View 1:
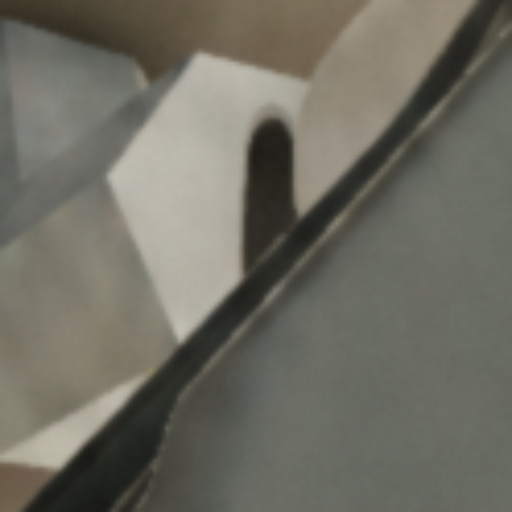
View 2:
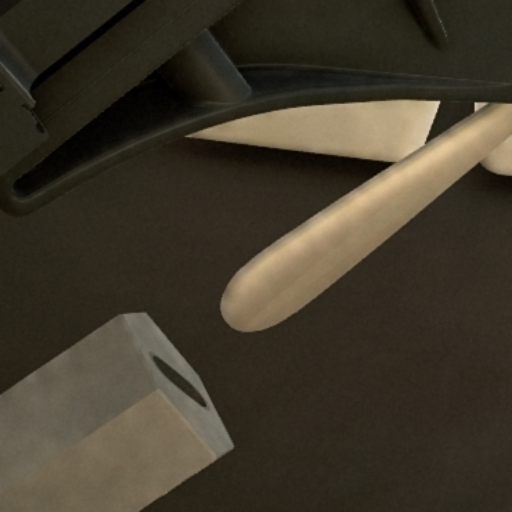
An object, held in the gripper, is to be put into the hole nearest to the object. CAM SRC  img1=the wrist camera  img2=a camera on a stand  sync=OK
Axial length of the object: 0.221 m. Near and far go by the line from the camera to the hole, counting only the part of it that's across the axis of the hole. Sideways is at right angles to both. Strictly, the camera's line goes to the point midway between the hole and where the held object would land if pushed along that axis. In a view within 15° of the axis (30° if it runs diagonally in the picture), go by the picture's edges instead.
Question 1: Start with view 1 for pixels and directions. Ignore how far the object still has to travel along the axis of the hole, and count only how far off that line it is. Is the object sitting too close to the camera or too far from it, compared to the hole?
Too close
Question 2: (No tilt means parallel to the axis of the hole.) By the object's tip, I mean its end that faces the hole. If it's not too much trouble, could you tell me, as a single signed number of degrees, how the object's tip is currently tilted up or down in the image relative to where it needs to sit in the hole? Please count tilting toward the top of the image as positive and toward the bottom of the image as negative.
-8°
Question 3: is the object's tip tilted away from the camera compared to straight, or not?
yes
